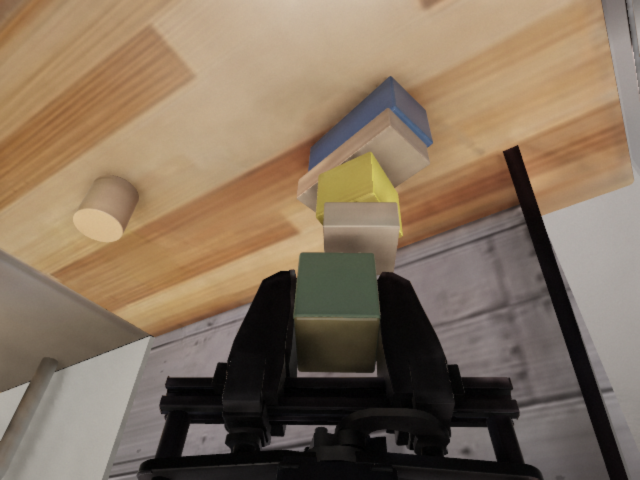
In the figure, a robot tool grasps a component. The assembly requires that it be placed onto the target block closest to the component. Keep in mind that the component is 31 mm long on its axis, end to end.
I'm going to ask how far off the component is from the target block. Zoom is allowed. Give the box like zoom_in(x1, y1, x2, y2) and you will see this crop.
zoom_in(200, 170, 410, 380)
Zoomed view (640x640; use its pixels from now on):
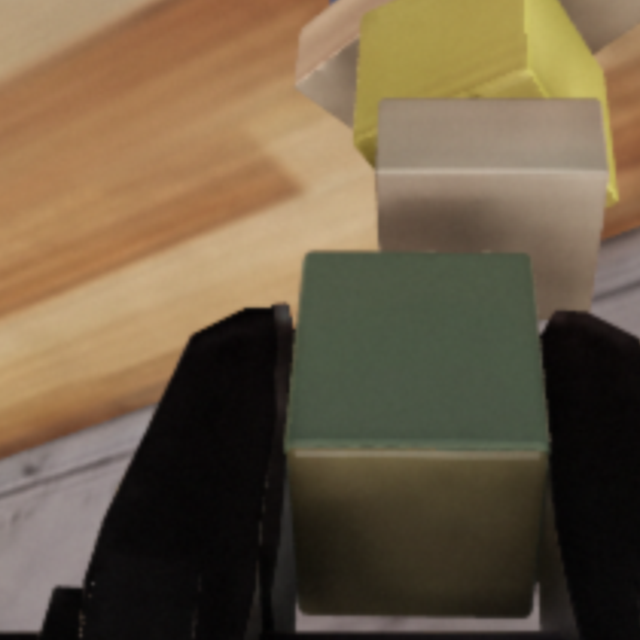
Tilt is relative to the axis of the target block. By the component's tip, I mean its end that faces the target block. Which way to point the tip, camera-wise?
Toward the camera.
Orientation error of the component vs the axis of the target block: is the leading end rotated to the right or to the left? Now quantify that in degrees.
1° left
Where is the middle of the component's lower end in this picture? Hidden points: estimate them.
(416,337)
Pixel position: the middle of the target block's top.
(488,252)
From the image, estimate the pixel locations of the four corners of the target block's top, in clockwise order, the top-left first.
(373,172), (612,173), (590,323), (380,320)
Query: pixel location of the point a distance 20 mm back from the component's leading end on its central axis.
(416,462)
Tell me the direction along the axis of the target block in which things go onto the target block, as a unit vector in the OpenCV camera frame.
[0.04, -0.74, 0.68]
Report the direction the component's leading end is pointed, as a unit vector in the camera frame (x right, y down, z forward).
[0.03, -0.64, 0.77]
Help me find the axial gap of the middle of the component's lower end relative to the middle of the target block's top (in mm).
14.0
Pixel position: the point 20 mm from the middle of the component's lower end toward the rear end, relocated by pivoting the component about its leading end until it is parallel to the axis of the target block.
(413,475)
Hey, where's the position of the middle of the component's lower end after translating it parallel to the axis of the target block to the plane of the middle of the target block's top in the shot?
(417,252)
